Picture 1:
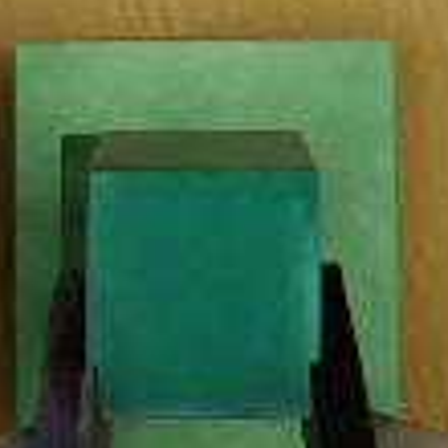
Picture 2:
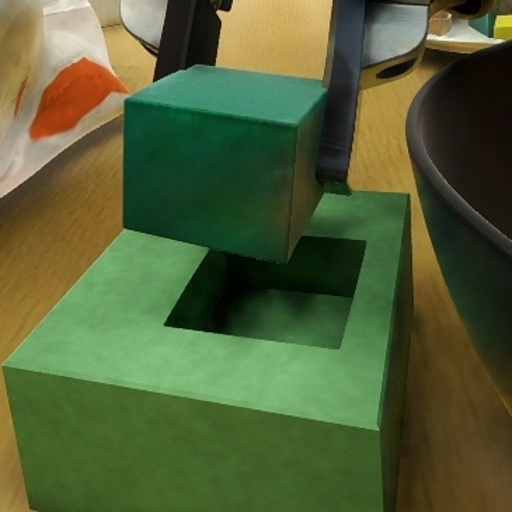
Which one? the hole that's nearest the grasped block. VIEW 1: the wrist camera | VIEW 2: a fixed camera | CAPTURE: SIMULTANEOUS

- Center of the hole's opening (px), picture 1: [158, 239]
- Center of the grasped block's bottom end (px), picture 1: [204, 238]
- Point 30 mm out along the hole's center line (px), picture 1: [172, 286]
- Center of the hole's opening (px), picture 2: [272, 279]
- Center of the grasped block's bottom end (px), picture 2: [231, 209]
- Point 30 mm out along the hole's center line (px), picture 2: [260, 140]
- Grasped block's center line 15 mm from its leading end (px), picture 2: [236, 135]
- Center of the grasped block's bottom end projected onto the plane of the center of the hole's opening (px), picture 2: [238, 287]
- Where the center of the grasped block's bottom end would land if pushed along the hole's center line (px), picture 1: [194, 217]
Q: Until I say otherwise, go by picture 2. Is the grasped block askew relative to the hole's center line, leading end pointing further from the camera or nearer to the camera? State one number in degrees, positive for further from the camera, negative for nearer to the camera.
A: -3
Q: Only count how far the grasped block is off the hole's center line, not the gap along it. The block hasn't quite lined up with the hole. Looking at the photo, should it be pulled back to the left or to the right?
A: It should be pulled back to the right.
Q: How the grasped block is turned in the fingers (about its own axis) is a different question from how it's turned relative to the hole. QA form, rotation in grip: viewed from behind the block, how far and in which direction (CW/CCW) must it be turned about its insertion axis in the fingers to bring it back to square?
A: 3° CCW
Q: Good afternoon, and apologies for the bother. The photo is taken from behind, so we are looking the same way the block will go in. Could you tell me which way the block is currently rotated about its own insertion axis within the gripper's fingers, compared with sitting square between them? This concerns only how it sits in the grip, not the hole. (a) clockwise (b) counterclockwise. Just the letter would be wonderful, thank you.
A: a
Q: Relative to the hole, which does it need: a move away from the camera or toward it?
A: away
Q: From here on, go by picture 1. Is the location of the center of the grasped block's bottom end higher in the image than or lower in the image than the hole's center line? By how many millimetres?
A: 3.8 mm higher
